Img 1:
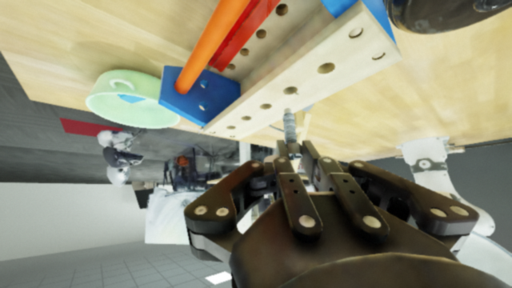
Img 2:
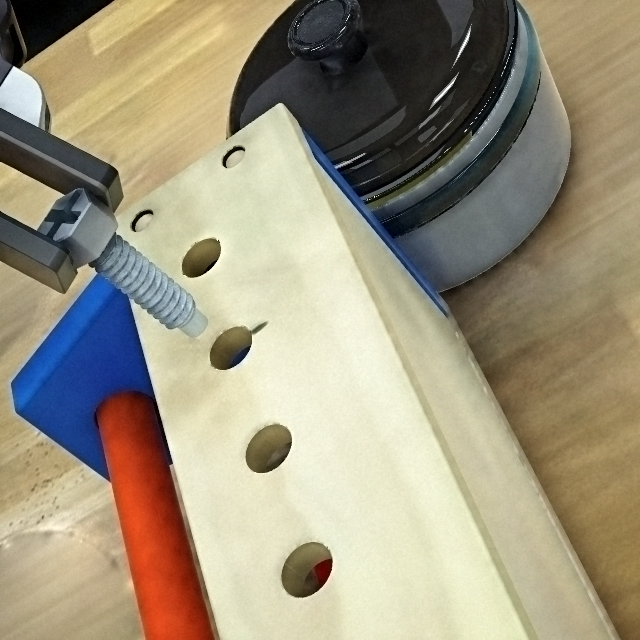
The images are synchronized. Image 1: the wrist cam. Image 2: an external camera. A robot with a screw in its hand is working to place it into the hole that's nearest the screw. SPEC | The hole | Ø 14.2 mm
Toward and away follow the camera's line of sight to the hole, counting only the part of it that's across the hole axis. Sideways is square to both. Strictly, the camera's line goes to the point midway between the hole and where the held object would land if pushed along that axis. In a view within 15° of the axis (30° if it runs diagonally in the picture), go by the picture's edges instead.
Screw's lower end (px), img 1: [287, 109]
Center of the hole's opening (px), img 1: [290, 90]
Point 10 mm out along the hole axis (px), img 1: [291, 99]
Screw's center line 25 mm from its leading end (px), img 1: [289, 131]
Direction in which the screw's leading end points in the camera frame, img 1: [-0.02, -0.91, 0.42]
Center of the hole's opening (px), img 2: [230, 347]
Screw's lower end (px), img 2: [198, 327]
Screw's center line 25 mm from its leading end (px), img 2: [135, 275]
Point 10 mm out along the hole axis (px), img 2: [210, 329]
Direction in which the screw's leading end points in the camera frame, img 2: [0.61, 0.54, 0.58]
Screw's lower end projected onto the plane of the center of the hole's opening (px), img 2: [236, 362]
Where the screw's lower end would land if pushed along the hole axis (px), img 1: [286, 93]
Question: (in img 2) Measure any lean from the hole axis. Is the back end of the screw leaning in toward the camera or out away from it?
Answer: away
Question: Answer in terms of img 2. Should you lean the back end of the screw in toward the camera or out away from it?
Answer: toward
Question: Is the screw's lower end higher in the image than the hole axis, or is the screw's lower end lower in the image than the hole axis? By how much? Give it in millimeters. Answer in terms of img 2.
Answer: 2 mm lower
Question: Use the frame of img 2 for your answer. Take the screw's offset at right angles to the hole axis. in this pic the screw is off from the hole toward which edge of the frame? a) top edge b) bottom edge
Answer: b
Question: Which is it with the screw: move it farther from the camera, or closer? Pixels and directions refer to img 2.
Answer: Move it farther from the camera, 6 mm.
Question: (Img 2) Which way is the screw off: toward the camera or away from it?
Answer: Toward the camera, 6 mm.
